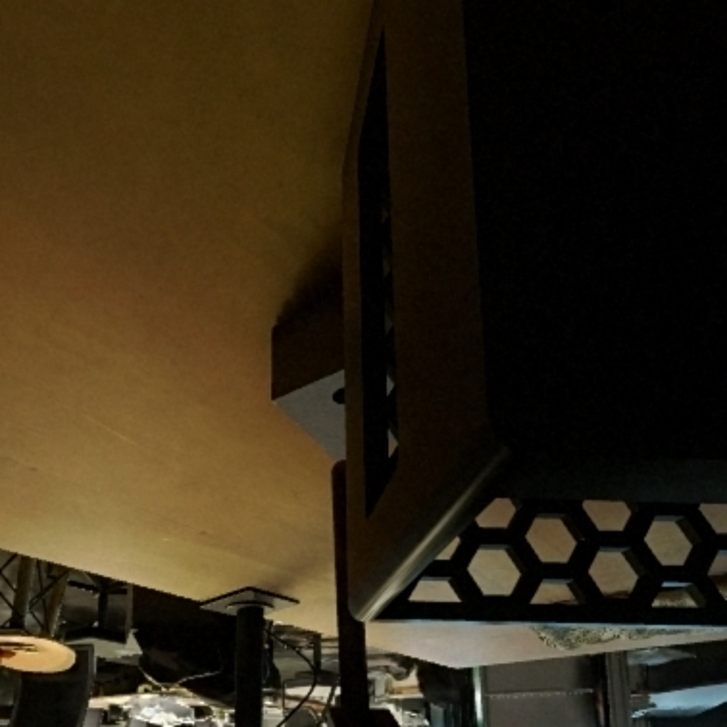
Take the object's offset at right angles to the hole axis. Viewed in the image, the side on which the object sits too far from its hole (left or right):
Left

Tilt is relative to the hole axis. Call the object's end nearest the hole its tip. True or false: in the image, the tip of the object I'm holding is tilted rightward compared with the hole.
False

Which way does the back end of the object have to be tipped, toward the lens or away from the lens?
Away from the lens

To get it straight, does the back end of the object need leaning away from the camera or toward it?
Away from the camera

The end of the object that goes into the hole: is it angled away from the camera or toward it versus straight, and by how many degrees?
Away from the camera, 8°
